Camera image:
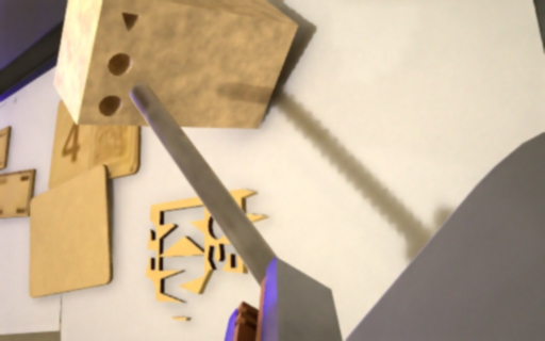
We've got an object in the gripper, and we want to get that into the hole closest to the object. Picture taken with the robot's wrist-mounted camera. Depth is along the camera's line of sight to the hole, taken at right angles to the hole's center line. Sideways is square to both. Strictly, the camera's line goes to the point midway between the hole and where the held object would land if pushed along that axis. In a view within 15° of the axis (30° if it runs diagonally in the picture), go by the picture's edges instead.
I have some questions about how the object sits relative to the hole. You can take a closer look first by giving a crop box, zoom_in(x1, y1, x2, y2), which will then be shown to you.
zoom_in(50, 40, 180, 170)
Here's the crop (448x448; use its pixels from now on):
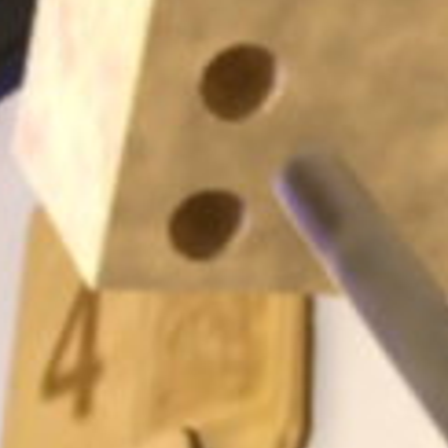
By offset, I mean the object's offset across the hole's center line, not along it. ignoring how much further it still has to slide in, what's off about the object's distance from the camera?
it's too far
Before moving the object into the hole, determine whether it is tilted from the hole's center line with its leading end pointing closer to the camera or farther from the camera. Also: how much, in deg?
closer, 1 degree
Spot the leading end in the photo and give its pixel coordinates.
x=311, y=178
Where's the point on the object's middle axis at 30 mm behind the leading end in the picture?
x=429, y=342
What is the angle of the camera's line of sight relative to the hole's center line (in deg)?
33 degrees
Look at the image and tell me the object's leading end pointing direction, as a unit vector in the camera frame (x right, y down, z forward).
[-0.51, -0.60, 0.62]
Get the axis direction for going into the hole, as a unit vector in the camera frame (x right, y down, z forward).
[-0.52, -0.58, 0.63]
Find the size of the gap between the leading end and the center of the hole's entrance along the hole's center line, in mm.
11.9 mm
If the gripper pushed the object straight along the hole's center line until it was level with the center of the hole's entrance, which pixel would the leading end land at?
x=270, y=124
